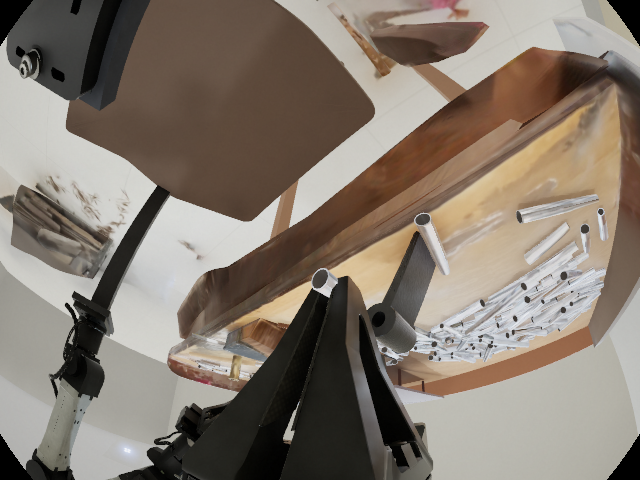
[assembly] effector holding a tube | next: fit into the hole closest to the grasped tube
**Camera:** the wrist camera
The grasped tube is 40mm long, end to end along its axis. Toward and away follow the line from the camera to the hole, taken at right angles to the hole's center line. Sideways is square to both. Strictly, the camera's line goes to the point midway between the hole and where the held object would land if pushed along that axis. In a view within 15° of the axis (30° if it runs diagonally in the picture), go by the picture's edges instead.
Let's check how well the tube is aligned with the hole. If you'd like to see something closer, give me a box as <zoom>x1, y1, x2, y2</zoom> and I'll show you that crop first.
<zoom>320, 250, 420, 350</zoom>
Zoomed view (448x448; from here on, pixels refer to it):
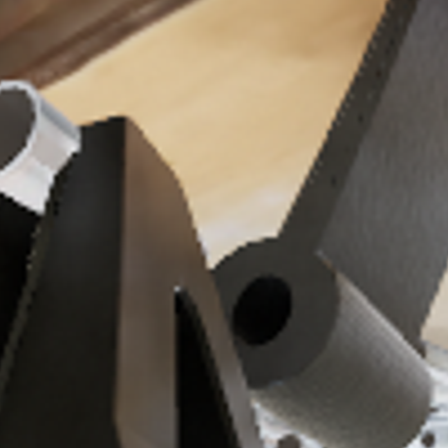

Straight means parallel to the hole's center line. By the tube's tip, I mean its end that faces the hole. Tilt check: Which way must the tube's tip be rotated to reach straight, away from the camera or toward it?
The tip must be rotated 9.7° toward the camera.

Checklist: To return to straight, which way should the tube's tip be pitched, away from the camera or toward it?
The tip should be pitched 9.7° toward the camera.

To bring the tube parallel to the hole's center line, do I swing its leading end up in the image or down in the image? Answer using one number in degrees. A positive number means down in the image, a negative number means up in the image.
+2.0

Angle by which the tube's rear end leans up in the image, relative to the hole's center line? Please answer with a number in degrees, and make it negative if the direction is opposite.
-2.0

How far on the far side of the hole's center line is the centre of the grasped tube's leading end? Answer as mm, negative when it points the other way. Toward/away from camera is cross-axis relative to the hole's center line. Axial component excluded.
+4.7

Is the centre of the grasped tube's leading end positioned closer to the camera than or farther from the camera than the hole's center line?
Farther

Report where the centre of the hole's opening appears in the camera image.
(261, 310)

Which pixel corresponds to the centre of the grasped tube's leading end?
(186, 260)

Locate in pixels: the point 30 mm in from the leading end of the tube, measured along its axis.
(56, 170)

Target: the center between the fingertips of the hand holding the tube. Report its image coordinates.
(85, 167)

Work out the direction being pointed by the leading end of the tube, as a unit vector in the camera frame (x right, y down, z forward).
[0.49, 0.47, 0.73]

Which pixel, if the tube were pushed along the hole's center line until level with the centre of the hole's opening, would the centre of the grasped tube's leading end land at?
(228, 294)

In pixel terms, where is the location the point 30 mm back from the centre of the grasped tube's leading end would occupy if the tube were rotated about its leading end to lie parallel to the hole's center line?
(30, 131)

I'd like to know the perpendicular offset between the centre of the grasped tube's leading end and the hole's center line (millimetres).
4.8 mm
